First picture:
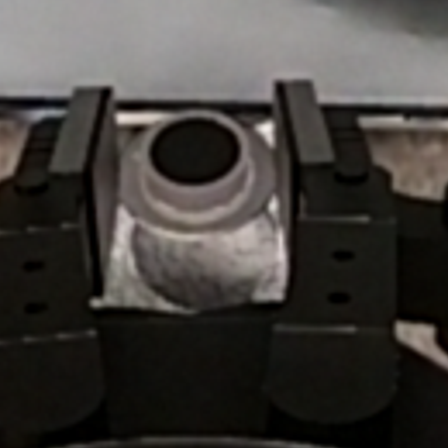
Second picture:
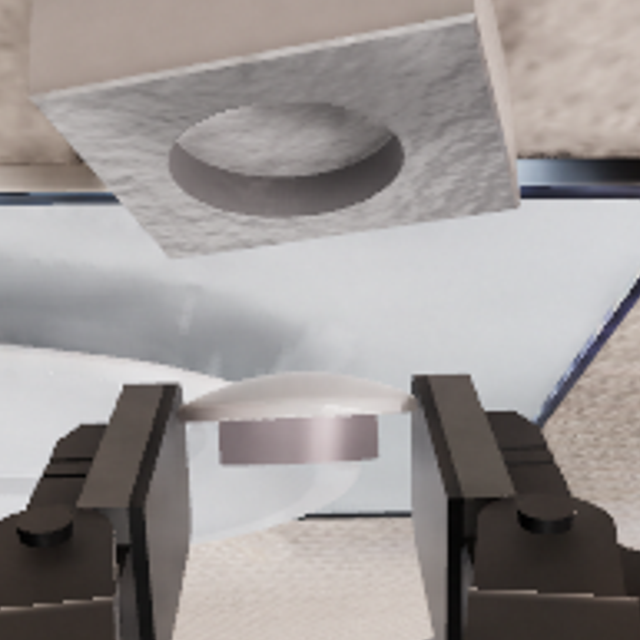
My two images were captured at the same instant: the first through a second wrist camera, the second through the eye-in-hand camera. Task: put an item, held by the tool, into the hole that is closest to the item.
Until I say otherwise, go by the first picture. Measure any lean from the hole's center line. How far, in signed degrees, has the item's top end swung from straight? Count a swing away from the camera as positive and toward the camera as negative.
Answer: +17.3°
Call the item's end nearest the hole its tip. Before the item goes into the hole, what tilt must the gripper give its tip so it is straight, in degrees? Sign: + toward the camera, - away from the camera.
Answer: -17.3°
